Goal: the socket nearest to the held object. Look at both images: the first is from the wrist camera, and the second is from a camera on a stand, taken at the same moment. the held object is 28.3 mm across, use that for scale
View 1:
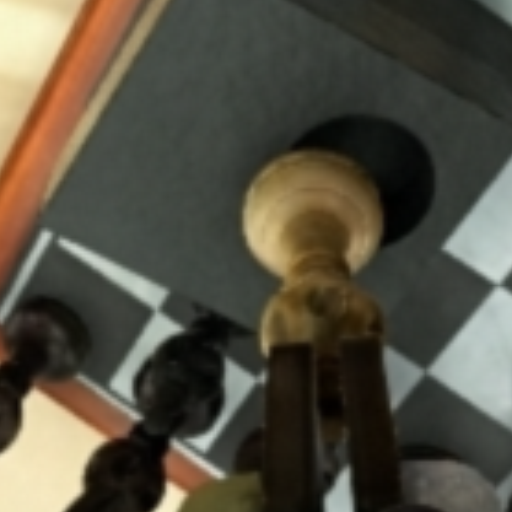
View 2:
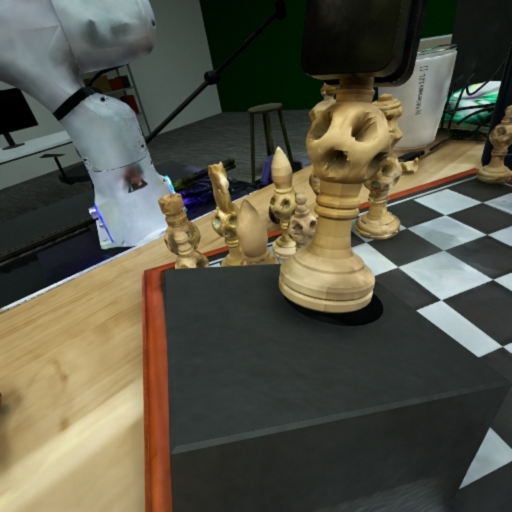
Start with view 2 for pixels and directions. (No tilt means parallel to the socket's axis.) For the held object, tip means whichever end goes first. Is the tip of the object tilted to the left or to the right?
The tip is tilted to the right.

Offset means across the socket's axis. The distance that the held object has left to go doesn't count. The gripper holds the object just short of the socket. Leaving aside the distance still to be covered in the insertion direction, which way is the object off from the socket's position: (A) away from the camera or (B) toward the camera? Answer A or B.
B

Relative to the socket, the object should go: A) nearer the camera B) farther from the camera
B

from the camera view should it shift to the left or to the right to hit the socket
to the right
